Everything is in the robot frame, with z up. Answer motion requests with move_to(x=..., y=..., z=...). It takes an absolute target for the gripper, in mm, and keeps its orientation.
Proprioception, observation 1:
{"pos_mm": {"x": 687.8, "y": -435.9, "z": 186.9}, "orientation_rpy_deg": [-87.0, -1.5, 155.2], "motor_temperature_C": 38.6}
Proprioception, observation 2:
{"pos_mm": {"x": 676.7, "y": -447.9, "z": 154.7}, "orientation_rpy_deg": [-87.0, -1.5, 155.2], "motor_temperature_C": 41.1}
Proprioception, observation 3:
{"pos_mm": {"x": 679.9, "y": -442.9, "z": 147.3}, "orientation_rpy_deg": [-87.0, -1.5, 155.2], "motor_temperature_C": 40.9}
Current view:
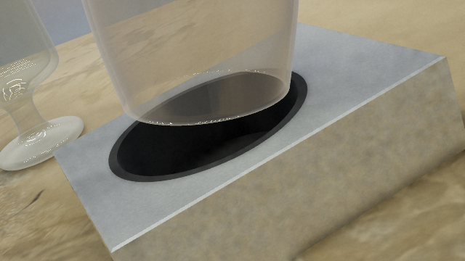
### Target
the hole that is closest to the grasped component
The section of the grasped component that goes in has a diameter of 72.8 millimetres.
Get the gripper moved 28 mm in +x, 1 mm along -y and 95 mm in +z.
move_to(x=707.9, y=-443.9, z=242.3)
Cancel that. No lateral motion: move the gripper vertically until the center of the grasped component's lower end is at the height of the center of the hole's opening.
move_to(x=679.9, y=-442.9, z=137.5)
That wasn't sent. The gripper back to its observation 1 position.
move_to(x=687.8, y=-435.9, z=186.9)
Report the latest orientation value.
[-87.0, -1.5, 155.2]
